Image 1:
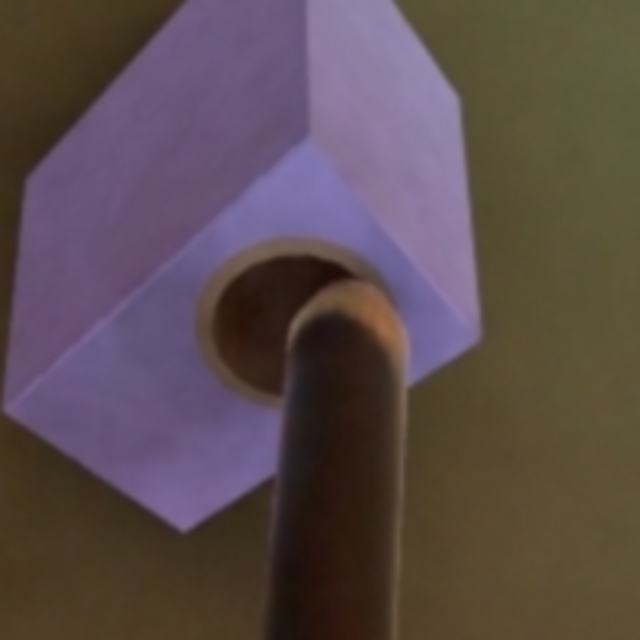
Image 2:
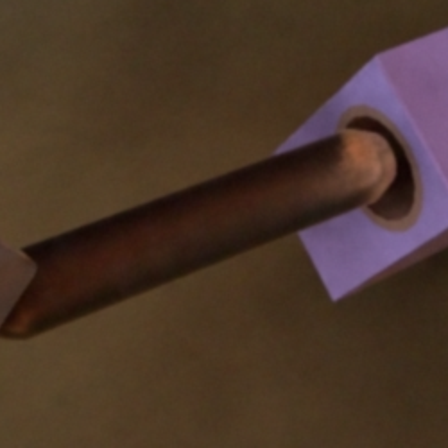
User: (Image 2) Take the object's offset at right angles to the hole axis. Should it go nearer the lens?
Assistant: No

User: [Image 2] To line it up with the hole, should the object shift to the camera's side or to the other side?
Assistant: the other side

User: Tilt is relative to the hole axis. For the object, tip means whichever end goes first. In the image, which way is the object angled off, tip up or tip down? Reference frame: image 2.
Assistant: Tip down

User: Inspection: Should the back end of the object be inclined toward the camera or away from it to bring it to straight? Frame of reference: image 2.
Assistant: The back end should be inclined 4.4° toward the camera.

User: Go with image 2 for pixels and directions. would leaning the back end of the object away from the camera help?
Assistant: no

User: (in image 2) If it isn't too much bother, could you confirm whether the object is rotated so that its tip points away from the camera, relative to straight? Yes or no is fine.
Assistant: No

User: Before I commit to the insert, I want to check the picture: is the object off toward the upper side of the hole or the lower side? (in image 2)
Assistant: It's off toward the upper side in the picture.

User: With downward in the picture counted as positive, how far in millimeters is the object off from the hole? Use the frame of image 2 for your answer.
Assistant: -1 mm
